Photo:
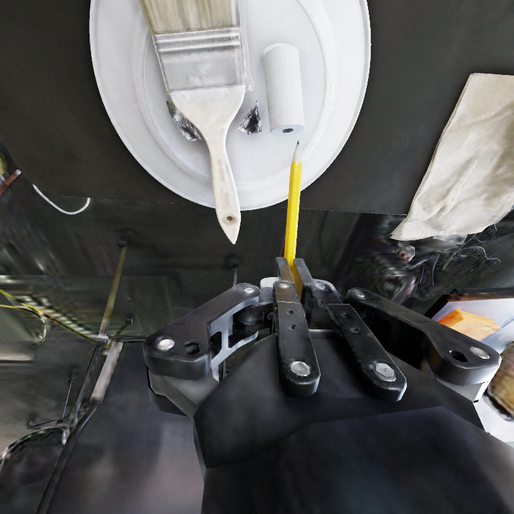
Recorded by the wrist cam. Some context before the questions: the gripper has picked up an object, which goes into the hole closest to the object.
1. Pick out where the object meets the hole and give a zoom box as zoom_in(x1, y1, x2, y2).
zoom_in(250, 80, 350, 180)
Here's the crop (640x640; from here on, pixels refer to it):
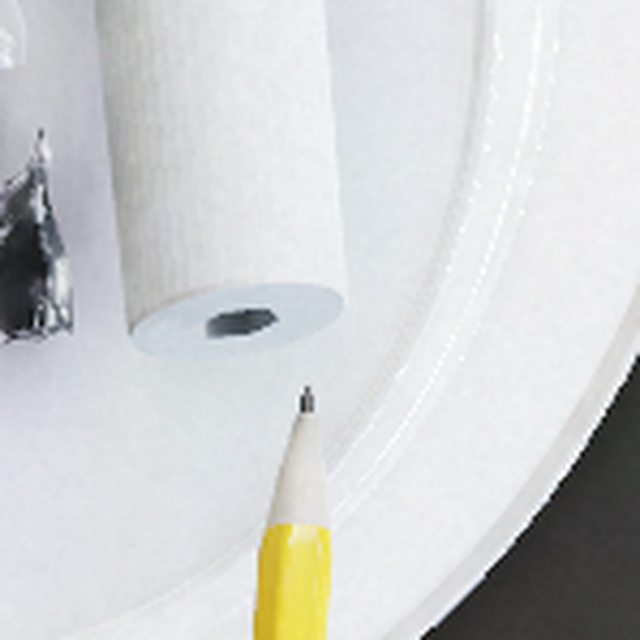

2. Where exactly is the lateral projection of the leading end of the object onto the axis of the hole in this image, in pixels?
(244,401)

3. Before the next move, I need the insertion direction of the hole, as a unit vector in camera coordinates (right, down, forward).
[-0.12, -0.98, -0.16]

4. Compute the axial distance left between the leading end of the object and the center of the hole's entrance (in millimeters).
7 mm

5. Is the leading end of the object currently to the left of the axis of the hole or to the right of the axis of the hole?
right

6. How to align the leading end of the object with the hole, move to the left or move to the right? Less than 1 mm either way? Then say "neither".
left

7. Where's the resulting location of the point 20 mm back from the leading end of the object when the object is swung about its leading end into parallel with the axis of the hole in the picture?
(326,597)

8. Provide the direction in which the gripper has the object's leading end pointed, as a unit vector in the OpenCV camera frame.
[0.05, -0.98, -0.17]

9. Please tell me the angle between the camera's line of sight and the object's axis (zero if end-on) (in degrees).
74°

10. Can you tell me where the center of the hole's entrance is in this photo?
(236,323)

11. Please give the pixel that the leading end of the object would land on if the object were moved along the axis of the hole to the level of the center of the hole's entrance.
(301,307)

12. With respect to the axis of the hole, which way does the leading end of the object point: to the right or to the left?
right

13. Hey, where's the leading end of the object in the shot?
(308,386)
